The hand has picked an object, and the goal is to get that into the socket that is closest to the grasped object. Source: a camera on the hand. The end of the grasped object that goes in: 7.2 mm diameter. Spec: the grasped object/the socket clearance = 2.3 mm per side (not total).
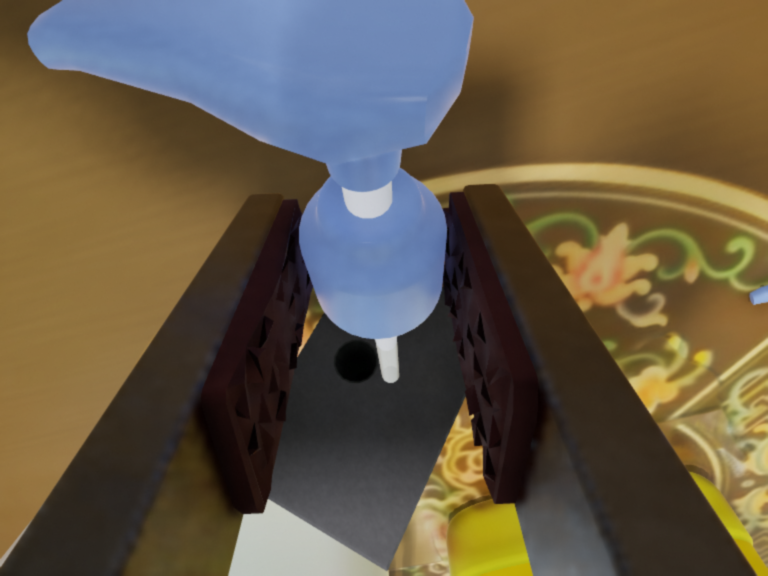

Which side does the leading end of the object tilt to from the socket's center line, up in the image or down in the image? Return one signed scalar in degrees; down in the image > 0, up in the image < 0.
+2
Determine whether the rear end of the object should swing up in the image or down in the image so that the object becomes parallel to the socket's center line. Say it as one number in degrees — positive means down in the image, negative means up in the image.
+2
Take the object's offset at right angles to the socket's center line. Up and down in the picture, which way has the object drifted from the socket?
Down
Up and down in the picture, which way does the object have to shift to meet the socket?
Up
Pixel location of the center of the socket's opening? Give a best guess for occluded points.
[356, 361]
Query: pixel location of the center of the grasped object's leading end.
[390, 374]
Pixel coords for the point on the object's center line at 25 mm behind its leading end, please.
[386, 344]
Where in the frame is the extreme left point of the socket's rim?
[335, 361]
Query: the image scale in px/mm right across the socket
3.5
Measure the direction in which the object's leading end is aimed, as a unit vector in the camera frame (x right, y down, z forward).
[0.05, 0.43, 0.90]
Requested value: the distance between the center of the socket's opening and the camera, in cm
13.5 cm
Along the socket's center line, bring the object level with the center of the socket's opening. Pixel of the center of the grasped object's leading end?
[391, 377]
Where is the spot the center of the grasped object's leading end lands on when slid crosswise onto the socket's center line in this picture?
[354, 357]
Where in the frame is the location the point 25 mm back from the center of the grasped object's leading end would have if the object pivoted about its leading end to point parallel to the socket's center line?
[387, 348]
